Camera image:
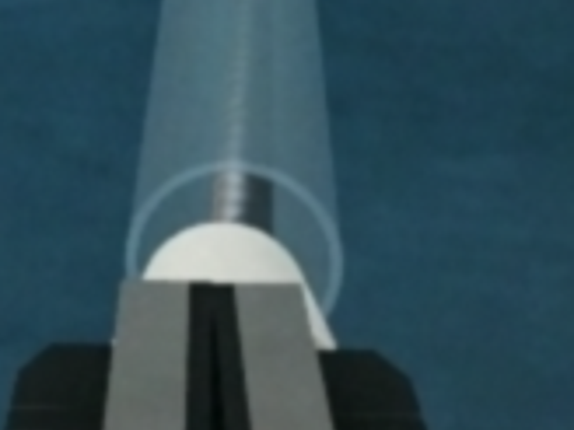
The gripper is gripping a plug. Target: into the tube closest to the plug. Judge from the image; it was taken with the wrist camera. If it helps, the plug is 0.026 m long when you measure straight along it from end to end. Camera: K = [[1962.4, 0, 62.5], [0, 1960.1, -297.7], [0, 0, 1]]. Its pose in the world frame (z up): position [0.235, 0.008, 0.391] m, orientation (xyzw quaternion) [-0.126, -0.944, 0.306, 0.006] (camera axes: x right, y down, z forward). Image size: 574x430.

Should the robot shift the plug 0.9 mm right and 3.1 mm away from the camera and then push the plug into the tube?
No. Swing the plug's rear end 5.0° away from the camera, pivoting on its leading end. Then make that move, and push it straight in.
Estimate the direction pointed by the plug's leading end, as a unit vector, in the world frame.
[-0.18, -0.61, -0.77]
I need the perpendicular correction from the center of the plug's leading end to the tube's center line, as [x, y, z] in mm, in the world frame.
[-0.2, 2.4, -2.2]
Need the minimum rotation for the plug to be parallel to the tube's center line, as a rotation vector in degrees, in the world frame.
[-5, 2, 0]
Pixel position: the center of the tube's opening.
[233, 265]
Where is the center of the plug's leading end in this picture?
[223, 302]
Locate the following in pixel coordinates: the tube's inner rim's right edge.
[330, 269]
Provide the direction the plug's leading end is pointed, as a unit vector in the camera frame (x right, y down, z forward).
[0.08, -0.07, 0.99]
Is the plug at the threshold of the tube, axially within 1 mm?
No
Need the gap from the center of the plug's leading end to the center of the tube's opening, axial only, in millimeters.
14.4 mm
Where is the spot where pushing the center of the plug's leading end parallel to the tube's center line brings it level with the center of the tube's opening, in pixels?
[224, 235]
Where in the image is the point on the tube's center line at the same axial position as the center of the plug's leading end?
[233, 335]
